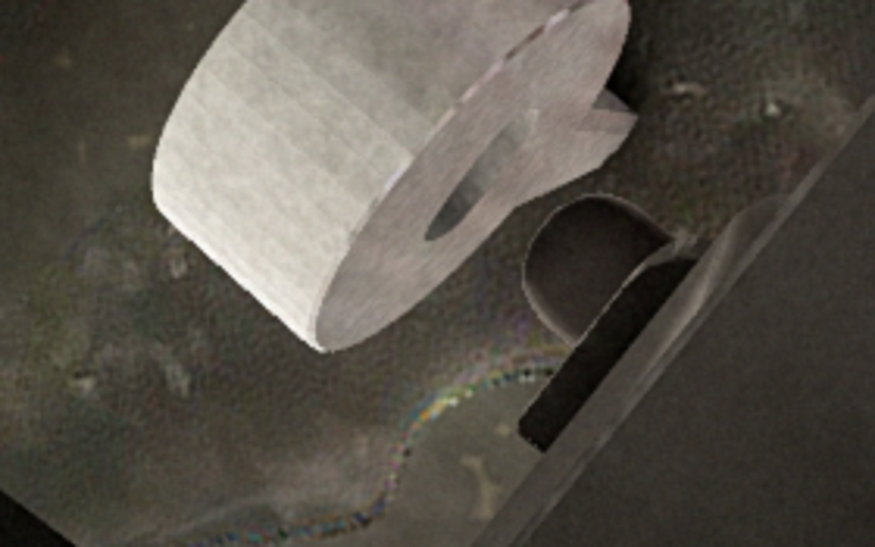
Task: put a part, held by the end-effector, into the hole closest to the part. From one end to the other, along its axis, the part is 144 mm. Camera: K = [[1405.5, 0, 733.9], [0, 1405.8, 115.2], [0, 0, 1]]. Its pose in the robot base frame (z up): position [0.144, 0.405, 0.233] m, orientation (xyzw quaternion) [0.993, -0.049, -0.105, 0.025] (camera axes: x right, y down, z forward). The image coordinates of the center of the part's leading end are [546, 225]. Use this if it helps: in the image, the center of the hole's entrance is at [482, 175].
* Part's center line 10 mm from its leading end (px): [604, 275]
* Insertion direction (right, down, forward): [-0.77, -0.63, 0.12]
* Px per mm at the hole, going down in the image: 8.0
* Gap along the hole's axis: 10 mm
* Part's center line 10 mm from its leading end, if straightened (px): [604, 275]
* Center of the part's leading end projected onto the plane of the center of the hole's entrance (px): [490, 178]
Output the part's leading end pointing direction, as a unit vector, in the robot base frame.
[-0.71, 0.70, -0.02]
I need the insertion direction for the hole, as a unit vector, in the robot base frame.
[-0.72, 0.70, 0.00]
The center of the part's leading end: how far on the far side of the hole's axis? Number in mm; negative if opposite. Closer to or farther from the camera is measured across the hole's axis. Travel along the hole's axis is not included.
5
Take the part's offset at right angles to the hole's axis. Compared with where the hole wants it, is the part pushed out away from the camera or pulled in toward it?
Pushed out
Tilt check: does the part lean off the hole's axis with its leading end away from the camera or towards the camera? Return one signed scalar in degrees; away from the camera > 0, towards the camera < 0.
1
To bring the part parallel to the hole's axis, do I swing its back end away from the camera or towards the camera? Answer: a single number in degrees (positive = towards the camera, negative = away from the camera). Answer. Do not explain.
-1
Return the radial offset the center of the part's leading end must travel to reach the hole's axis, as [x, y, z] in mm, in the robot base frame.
[0.8, 0.8, 4.4]
